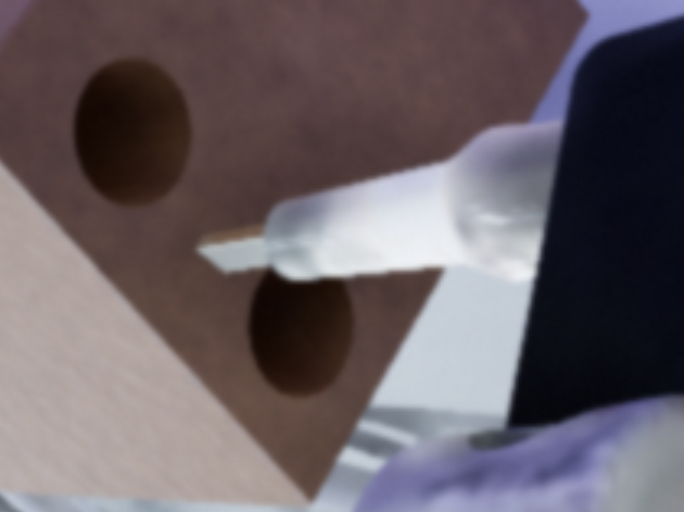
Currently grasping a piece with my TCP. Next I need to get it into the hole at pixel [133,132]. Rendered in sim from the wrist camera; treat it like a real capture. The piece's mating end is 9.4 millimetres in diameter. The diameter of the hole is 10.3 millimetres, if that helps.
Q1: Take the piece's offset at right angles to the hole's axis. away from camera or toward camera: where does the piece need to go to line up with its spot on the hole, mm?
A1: toward camera, 2.5 mm

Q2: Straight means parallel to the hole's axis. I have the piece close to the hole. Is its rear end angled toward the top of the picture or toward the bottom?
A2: Top

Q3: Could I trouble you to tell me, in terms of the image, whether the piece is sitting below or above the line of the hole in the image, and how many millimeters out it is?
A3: Below, 8.7 mm

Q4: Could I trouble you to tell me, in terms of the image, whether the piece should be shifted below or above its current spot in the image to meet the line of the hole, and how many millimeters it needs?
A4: Above, 8.7 mm
